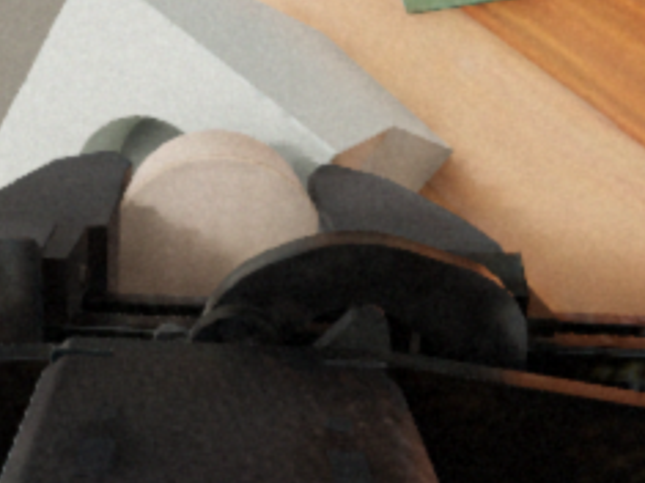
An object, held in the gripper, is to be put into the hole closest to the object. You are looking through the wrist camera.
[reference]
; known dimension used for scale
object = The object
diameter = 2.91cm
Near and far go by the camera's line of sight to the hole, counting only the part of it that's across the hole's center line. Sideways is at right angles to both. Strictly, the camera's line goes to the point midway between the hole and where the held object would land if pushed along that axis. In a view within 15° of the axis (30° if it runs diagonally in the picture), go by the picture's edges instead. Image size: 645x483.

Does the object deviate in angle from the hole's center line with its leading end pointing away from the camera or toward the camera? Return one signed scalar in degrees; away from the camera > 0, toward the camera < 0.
24

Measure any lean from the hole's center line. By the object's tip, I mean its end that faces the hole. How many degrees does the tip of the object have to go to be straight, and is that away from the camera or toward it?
24°, toward the camera

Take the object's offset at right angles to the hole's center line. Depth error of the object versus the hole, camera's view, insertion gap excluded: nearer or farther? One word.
nearer

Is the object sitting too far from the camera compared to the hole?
No

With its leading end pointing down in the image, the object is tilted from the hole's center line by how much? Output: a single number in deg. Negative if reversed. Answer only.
-9

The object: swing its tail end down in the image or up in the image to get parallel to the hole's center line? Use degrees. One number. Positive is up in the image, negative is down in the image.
9

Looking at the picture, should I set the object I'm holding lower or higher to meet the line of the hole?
higher

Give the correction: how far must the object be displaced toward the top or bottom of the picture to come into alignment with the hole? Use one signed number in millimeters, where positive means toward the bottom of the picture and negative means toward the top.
-8.0 mm
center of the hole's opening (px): [142, 201]
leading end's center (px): [214, 221]
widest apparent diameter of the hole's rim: 171 px
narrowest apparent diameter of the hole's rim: 145 px
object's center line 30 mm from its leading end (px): [215, 270]
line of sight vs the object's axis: 12°
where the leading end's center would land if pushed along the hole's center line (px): [237, 209]
